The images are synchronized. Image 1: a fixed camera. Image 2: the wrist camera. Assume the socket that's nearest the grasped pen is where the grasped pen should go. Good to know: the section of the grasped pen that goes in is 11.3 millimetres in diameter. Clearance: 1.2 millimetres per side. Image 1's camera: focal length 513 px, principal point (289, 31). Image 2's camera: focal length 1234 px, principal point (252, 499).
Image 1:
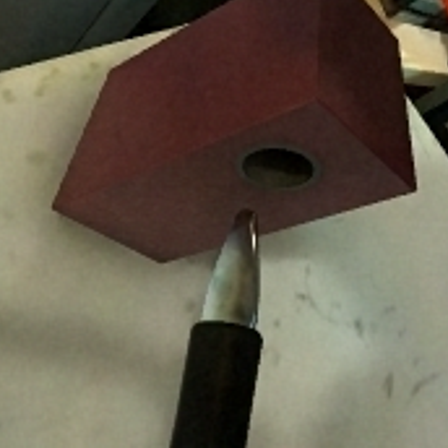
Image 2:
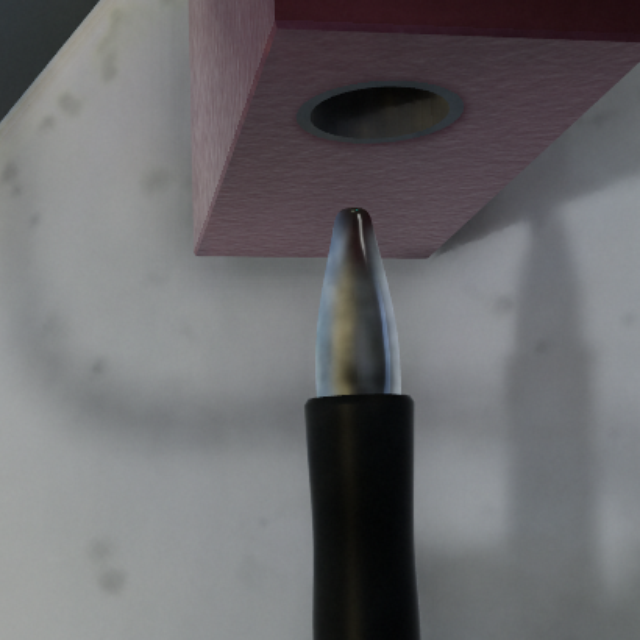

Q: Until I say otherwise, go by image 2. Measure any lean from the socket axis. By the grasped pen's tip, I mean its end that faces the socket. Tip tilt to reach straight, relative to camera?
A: 4° away from the camera.
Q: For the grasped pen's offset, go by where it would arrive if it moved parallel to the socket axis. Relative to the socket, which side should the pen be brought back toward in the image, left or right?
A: Right
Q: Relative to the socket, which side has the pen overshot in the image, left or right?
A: Left
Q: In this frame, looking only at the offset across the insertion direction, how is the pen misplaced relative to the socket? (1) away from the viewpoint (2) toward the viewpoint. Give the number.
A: 1
